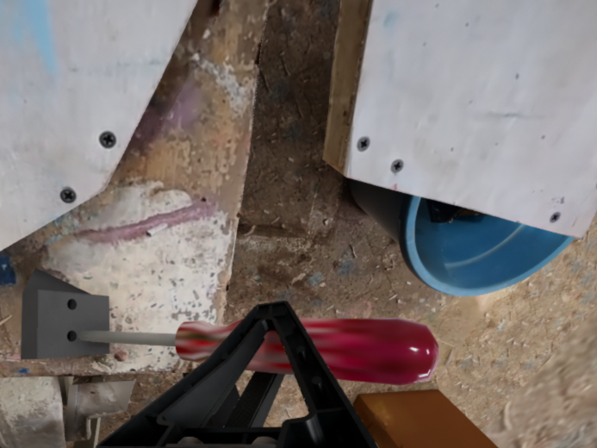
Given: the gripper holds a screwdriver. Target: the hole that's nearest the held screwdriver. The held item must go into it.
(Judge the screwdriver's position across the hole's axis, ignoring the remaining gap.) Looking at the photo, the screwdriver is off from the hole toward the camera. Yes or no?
Yes
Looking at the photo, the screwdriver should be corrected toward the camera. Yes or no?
No
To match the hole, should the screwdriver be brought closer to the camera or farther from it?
Farther
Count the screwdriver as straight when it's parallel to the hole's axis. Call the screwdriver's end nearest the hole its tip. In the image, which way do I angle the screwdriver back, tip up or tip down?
Tip down
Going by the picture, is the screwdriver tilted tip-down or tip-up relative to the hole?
tip-up
